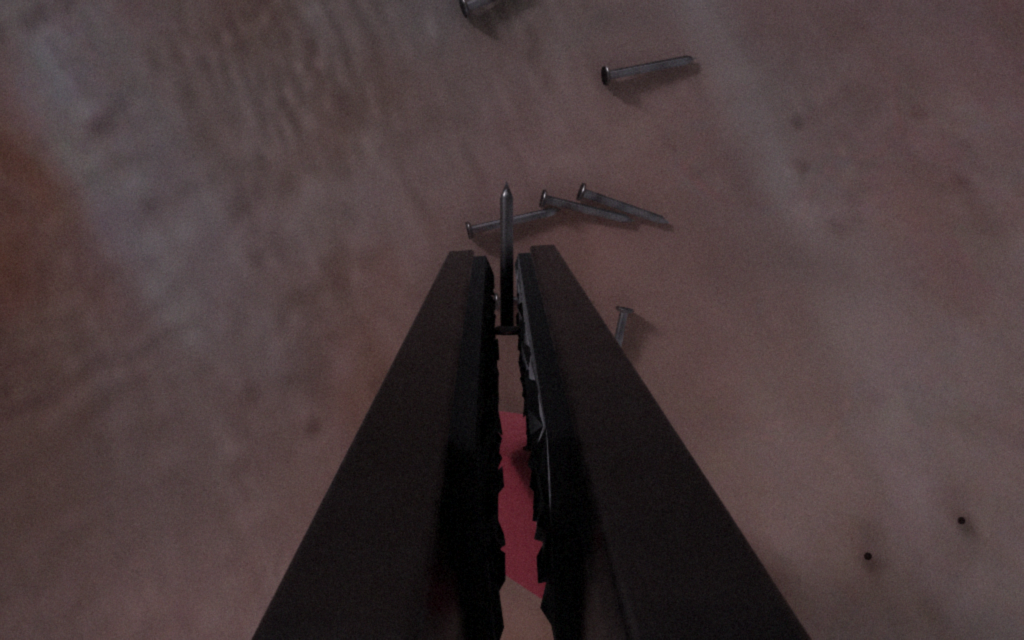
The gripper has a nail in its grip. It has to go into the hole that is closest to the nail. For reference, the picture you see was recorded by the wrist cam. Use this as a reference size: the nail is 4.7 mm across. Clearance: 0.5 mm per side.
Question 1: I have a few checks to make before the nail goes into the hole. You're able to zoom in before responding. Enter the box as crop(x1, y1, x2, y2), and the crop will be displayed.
crop(350, 160, 730, 540)
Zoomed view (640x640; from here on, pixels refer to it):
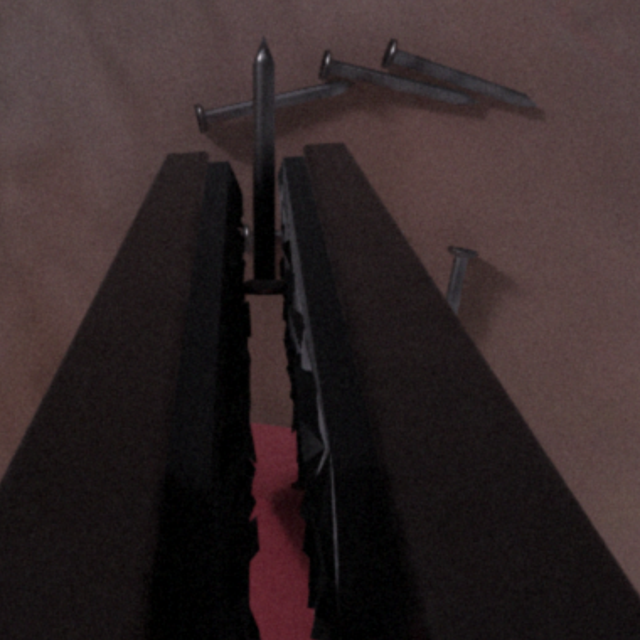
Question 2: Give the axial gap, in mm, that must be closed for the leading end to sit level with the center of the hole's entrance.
19.5 mm
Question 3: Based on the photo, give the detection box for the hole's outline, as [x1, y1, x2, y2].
[290, 474, 346, 490]
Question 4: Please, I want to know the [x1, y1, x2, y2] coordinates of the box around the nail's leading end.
[240, 289, 288, 295]
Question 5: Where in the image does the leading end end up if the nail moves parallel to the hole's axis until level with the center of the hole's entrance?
x=293, y=493
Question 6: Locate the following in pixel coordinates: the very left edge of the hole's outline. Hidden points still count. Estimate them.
x=289, y=486
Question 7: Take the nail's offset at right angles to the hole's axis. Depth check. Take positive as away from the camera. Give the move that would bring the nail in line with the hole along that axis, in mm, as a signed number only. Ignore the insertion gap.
+3.1
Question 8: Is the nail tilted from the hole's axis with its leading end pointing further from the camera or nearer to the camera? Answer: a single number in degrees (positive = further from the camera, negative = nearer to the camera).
5
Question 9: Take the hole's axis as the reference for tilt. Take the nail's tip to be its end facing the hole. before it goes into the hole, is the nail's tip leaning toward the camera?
no
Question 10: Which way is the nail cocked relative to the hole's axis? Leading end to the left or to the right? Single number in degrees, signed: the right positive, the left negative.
-8
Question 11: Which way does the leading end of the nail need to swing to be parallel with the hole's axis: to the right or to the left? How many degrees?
right, 8°
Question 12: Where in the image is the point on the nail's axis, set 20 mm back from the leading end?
x=263, y=80
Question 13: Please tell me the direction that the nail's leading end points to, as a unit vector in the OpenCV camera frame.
[0.00, 1.00, 0.09]
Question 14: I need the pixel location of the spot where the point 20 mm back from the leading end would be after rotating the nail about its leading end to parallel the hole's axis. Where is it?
x=235, y=85
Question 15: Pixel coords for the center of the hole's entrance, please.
x=318, y=482
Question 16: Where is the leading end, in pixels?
x=264, y=292
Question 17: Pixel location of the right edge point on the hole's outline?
x=346, y=478
